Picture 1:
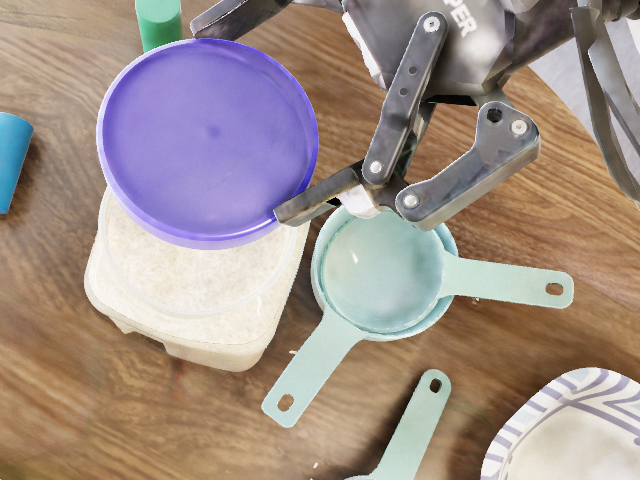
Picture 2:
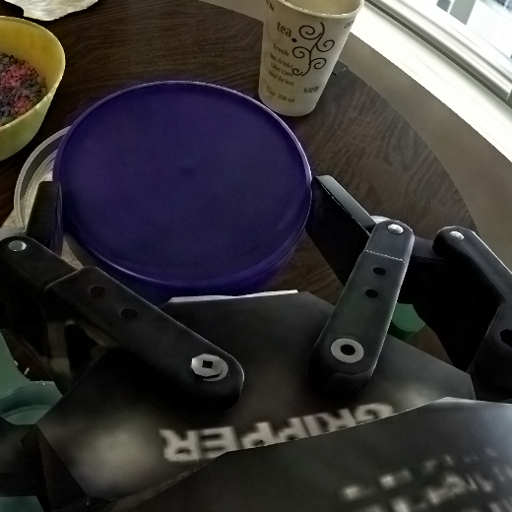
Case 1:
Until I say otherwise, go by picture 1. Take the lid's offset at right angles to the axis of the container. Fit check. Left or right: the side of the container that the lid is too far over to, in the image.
Right
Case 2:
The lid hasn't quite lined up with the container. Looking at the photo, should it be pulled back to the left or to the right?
It should be pulled back to the left.
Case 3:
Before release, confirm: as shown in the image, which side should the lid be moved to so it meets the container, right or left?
Left
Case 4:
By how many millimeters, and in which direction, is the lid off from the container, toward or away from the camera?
27.6 mm away from the camera
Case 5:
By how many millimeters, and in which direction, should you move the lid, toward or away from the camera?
27.6 mm toward the camera
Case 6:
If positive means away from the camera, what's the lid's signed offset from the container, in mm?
+27.6 mm
